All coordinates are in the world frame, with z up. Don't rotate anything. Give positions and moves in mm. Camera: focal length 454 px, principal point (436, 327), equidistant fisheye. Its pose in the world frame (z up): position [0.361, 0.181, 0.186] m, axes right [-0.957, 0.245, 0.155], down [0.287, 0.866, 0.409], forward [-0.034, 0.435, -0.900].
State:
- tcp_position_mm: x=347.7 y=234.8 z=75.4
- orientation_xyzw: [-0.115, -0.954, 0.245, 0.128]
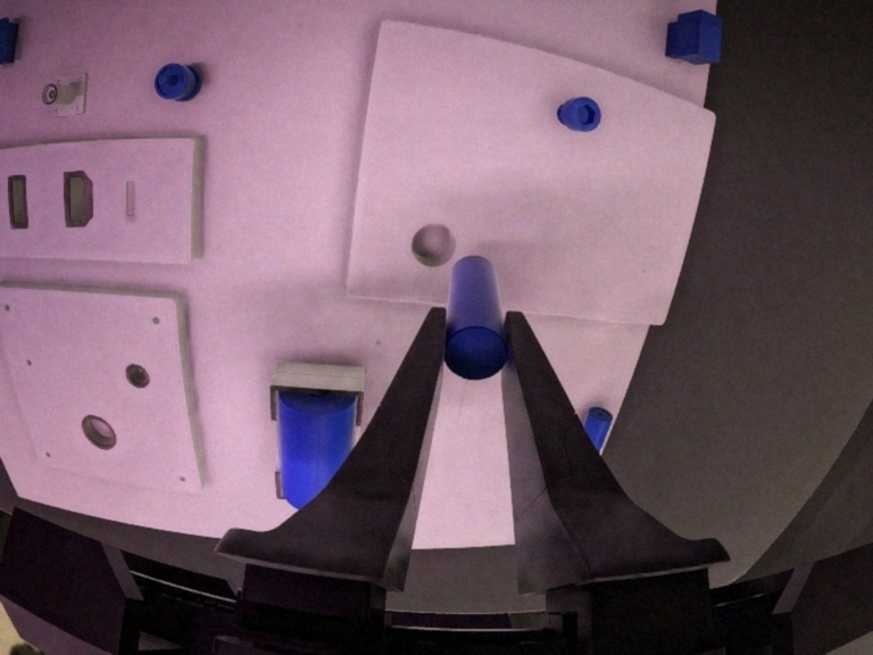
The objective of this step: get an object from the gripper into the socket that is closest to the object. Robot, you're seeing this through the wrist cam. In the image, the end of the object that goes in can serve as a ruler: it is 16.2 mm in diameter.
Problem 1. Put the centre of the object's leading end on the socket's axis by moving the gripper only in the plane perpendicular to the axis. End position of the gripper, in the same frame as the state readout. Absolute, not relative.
x=356.5 y=225.8 z=75.4

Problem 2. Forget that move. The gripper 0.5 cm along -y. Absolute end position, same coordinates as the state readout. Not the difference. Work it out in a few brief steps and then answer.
Now at x=347.7 y=234.8 z=75.4
Move by x=0.0 y=-5.0 z=0.0
x: 347.7 + 0.0 = 347.7
y: 234.8 - 5.0 = 229.8
z: 75.4 + 0.0 = 75.4
=> x=347.7 y=229.8 z=75.4

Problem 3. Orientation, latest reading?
[-0.115, -0.954, 0.245, 0.128]
